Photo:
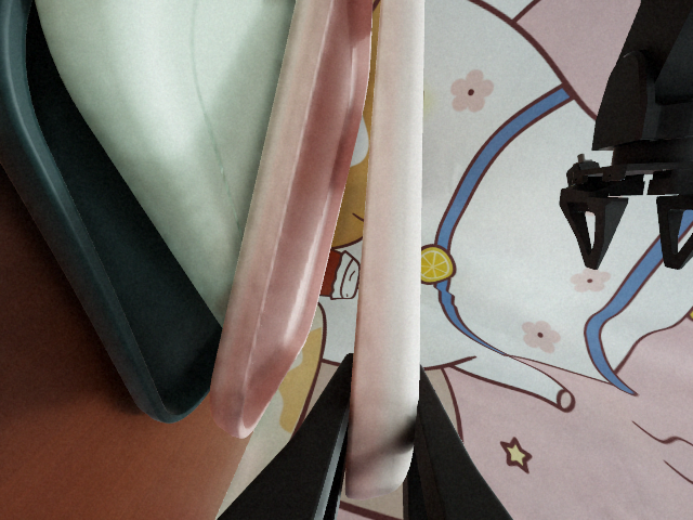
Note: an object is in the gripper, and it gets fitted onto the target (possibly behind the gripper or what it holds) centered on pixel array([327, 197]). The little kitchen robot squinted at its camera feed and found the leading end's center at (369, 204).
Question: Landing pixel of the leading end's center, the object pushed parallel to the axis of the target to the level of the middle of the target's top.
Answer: (324, 193)

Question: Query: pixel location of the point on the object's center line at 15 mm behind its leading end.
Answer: (395, 205)

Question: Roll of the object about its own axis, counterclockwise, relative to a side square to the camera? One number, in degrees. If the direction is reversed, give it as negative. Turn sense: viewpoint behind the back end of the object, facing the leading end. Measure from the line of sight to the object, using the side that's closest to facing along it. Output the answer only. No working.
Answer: -29

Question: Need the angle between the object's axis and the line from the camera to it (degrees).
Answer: 89°

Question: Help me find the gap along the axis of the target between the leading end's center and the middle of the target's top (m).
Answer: 0.0266 m

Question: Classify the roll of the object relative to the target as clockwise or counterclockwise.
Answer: clockwise

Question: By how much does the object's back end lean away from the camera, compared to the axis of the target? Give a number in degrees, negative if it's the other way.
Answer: 0

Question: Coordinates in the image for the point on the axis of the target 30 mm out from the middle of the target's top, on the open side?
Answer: (374, 208)

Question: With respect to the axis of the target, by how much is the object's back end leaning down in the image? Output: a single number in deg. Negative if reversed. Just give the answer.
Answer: -10

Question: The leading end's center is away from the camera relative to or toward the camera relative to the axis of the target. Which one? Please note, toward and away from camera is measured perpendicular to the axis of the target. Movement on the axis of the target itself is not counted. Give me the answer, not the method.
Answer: toward

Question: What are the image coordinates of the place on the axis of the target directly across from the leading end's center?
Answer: (368, 206)

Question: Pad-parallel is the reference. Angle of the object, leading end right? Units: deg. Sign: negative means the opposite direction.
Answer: -87
